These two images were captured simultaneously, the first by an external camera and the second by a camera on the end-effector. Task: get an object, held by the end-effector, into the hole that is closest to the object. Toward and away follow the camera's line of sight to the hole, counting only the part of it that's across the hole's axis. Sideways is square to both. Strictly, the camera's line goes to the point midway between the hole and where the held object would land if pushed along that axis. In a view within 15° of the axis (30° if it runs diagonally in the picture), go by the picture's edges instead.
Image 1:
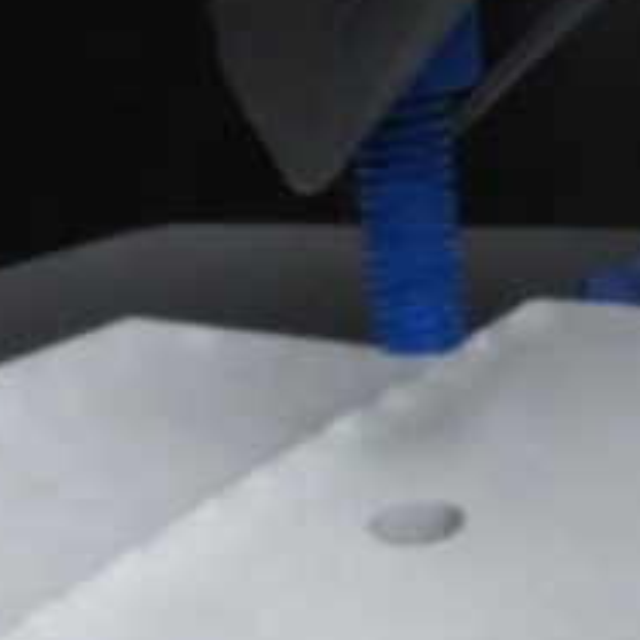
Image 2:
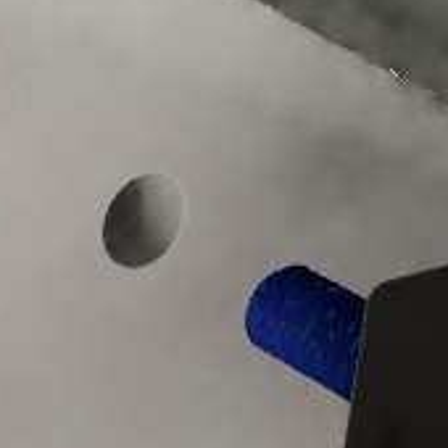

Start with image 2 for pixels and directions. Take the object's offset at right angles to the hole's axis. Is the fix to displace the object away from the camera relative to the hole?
No
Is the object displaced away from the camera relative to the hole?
Yes
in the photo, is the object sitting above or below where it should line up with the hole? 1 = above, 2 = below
2
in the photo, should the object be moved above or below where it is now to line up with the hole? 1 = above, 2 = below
1
